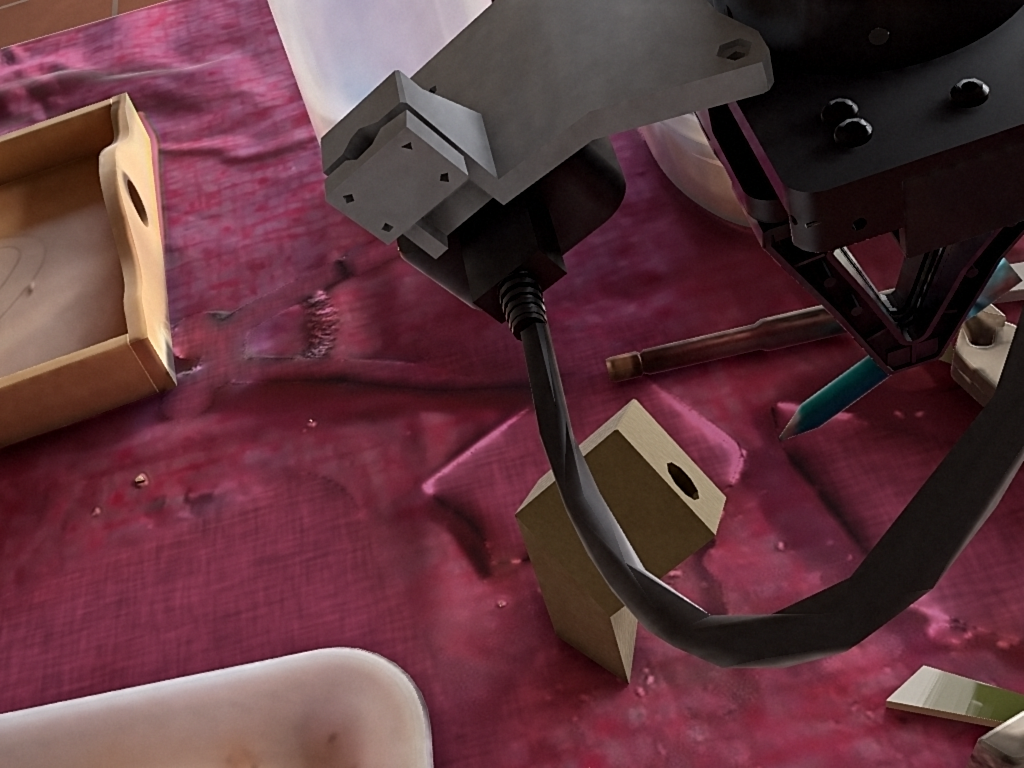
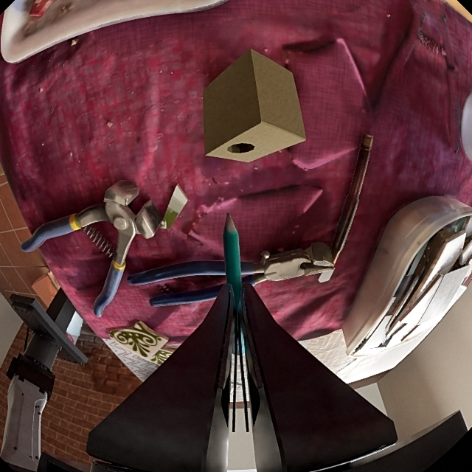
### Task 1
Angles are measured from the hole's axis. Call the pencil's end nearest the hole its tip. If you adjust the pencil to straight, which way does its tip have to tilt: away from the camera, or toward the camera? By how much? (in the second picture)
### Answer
Away from the camera, 3 degrees
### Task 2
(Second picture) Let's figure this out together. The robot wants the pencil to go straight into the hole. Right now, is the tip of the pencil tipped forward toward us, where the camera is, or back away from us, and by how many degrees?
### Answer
Forward toward us, 3 degrees.
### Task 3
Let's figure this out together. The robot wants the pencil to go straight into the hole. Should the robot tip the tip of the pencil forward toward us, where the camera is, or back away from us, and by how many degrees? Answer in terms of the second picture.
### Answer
Back away from us, 3 degrees.
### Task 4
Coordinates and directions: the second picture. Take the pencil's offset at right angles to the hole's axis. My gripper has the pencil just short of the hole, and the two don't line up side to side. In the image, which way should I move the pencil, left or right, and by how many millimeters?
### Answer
Right, 8 mm
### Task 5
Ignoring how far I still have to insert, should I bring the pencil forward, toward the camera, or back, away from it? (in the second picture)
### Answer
I should bring it forward.
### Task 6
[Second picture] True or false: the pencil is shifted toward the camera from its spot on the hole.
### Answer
False
